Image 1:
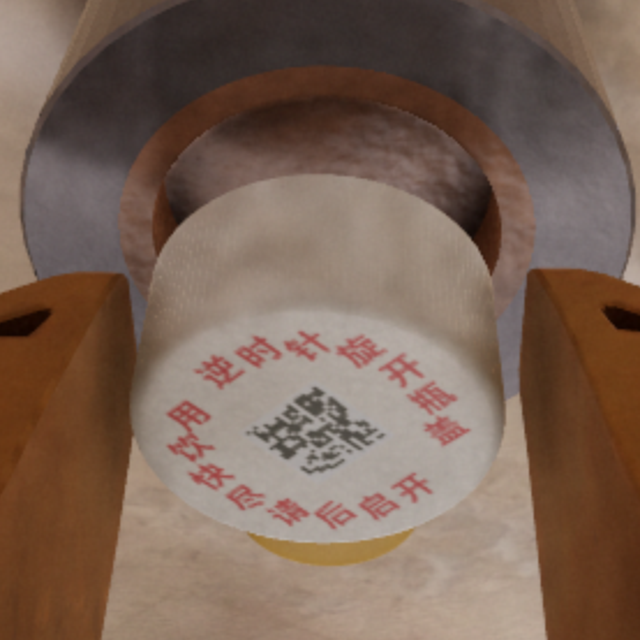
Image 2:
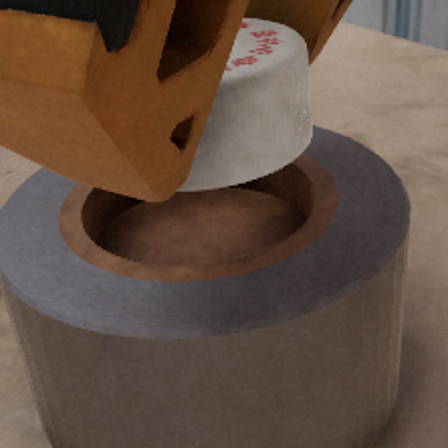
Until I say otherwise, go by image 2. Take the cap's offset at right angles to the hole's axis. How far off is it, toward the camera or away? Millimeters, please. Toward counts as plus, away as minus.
+1 mm

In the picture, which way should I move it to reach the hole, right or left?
left

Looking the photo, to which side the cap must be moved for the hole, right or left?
Left

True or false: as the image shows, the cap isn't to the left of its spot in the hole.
True
